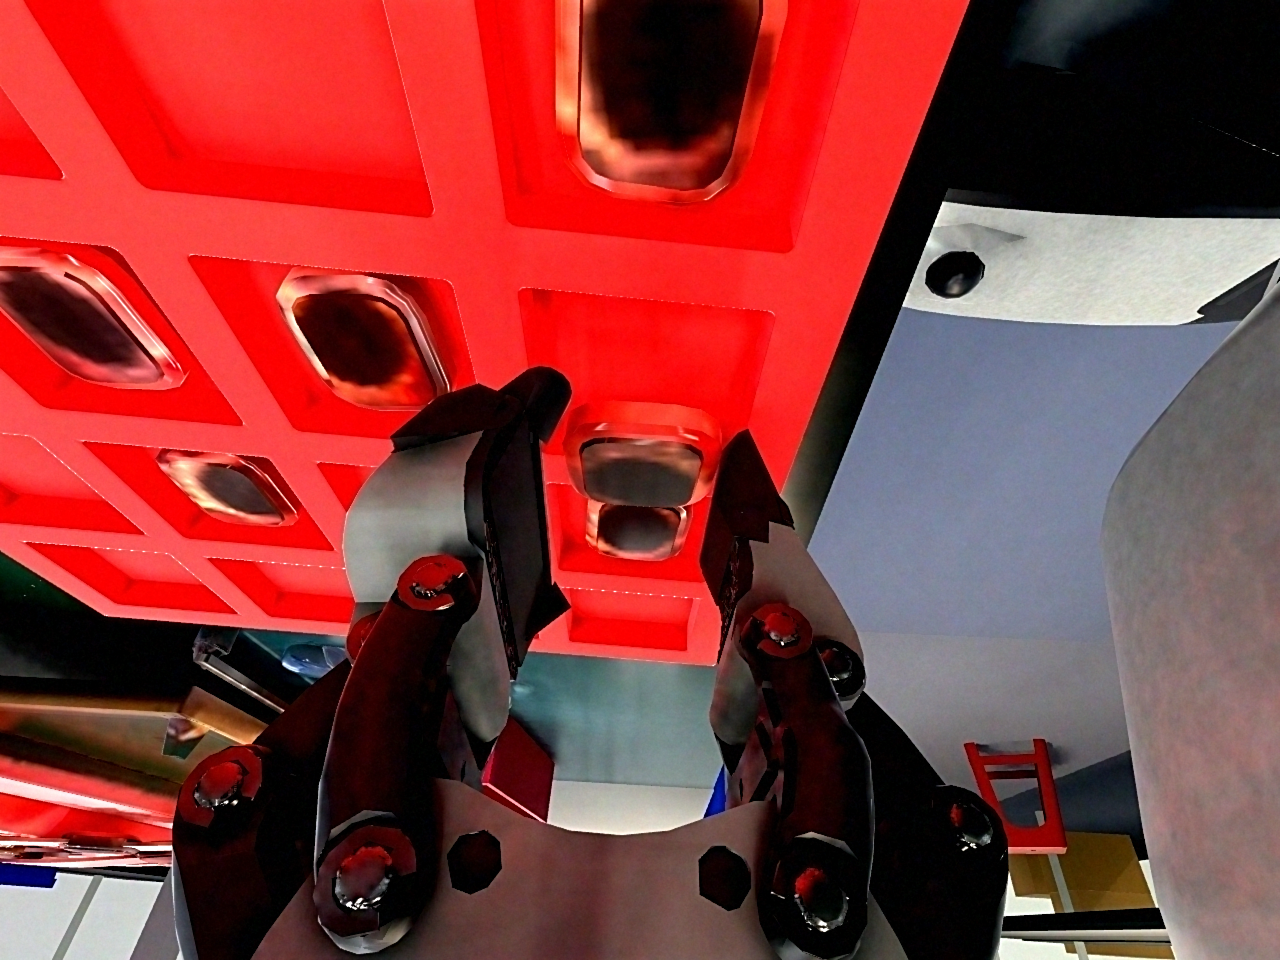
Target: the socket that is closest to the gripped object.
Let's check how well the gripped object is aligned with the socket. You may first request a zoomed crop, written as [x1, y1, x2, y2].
[330, 120, 820, 610]
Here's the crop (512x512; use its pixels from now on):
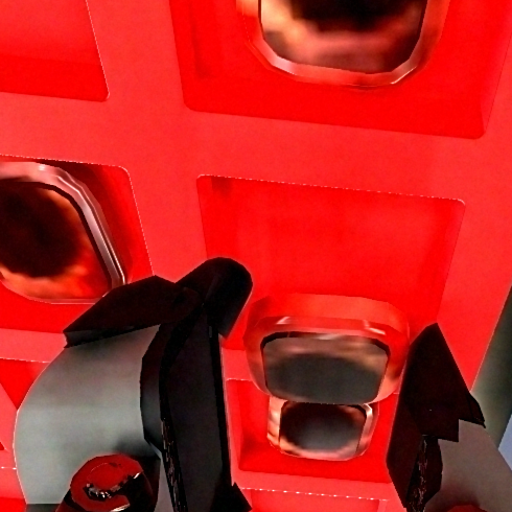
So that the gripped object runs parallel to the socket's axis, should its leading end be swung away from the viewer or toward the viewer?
away
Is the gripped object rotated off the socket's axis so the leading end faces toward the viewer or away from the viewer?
toward
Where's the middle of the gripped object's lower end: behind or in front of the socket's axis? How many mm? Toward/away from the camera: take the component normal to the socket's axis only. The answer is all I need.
behind, 3.1 mm
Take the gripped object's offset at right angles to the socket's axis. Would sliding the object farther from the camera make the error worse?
Yes
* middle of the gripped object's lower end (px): (326, 334)
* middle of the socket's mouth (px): (326, 285)
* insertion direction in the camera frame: [0.06, -0.80, 0.60]
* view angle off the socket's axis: 45 deg
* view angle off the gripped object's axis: 62 deg
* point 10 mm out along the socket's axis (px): (323, 319)
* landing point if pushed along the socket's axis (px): (329, 295)
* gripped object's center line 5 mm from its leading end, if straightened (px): (325, 352)
